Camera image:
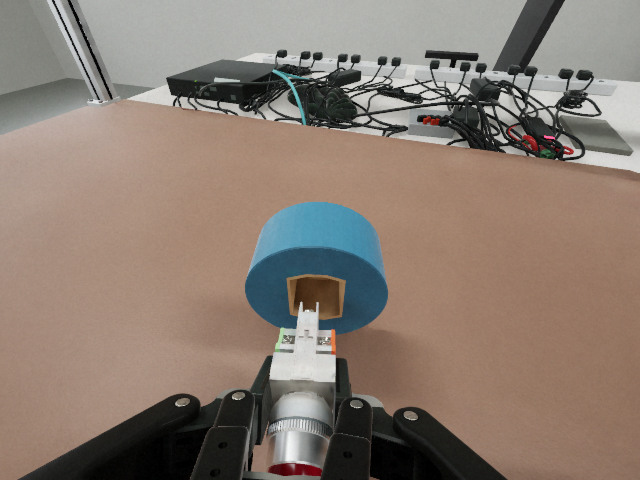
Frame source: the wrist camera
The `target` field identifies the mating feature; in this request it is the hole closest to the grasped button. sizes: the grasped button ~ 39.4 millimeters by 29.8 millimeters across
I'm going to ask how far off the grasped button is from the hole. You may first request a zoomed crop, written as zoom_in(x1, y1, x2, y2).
zoom_in(130, 150, 460, 480)
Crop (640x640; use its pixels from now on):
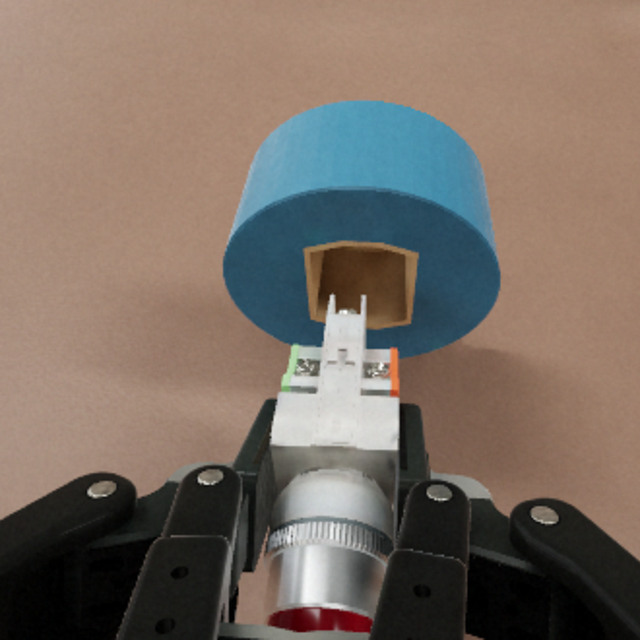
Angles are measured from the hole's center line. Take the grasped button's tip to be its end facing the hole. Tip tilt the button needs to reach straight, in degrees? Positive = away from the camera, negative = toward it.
-6°
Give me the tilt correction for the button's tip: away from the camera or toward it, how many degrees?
Toward the camera, 6°
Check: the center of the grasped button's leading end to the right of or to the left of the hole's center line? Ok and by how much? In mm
2.8 mm left
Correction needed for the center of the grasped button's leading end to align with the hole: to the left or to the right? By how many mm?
2.8 mm right
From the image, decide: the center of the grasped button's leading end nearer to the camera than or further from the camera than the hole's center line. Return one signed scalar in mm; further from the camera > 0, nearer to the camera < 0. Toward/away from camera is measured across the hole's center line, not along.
-0.4
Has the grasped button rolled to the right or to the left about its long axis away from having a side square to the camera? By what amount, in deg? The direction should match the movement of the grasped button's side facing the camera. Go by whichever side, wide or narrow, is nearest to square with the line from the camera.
4° left
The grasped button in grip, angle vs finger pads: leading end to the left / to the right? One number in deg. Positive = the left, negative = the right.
1
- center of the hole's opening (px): [360, 288]
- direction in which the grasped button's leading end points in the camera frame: [0.04, -0.58, 0.81]
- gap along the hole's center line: 16.5 mm
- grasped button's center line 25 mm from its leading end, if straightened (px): [342, 406]
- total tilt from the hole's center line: 6°
